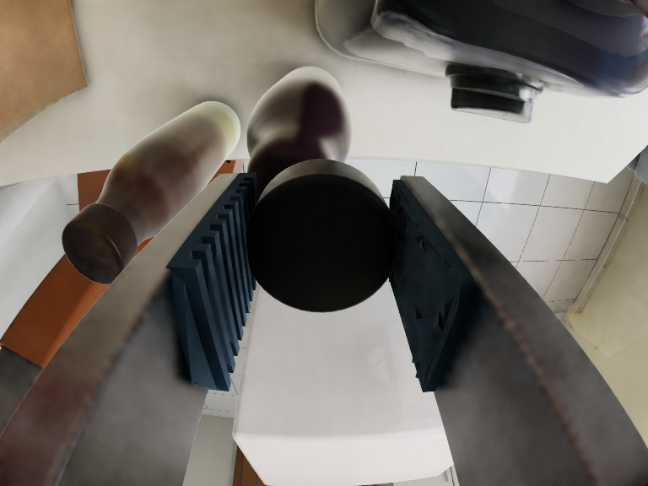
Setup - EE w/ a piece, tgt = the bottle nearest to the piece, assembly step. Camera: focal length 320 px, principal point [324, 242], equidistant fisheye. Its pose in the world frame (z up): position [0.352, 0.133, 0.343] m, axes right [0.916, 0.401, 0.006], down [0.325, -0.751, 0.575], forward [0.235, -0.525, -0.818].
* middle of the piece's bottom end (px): [321, 223]
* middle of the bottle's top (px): [287, 189]
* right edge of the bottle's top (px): [324, 193]
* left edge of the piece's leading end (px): [256, 215]
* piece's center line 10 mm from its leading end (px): [321, 241]
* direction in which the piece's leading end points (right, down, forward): [-0.01, -0.45, 0.89]
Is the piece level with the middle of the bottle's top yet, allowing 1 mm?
no
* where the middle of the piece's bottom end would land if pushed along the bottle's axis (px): [321, 190]
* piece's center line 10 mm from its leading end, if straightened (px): [321, 247]
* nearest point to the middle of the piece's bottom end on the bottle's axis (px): [280, 221]
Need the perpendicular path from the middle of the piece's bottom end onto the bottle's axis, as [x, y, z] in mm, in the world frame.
[-9.2, -3.6, 0.0]
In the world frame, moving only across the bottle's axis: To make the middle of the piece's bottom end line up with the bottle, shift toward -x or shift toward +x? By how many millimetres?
9 mm -x
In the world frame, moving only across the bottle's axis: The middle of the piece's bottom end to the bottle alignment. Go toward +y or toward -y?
-y
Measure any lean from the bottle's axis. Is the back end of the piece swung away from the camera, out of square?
No
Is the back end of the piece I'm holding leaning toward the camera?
Yes.
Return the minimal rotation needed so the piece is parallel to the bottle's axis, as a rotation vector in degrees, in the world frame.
[8, 3, 0]
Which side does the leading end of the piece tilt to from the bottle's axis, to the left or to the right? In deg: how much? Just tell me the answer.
1° right
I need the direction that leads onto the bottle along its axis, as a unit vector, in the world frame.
[0.00, 0.00, -1.00]
